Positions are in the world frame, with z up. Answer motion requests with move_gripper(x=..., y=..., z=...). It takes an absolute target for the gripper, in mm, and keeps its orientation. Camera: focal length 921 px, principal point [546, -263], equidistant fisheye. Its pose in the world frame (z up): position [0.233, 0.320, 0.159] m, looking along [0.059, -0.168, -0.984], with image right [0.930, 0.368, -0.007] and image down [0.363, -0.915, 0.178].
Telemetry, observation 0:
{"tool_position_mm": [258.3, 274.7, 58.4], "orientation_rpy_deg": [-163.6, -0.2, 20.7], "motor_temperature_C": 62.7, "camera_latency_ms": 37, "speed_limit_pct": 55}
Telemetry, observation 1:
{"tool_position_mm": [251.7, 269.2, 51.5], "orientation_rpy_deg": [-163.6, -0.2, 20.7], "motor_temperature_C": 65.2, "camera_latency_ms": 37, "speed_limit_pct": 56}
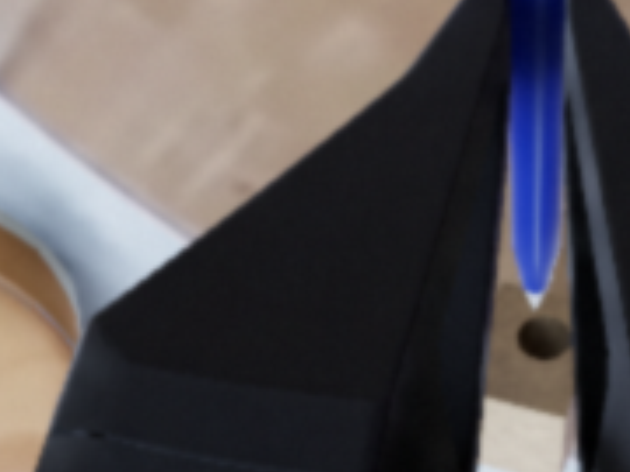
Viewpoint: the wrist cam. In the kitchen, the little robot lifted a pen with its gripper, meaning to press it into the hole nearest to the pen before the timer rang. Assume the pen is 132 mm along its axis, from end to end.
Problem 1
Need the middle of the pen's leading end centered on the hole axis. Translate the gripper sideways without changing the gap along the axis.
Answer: move_gripper(x=253.5, y=269.5, z=53.0)

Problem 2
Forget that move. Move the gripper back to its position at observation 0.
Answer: move_gripper(x=258.3, y=274.7, z=58.4)
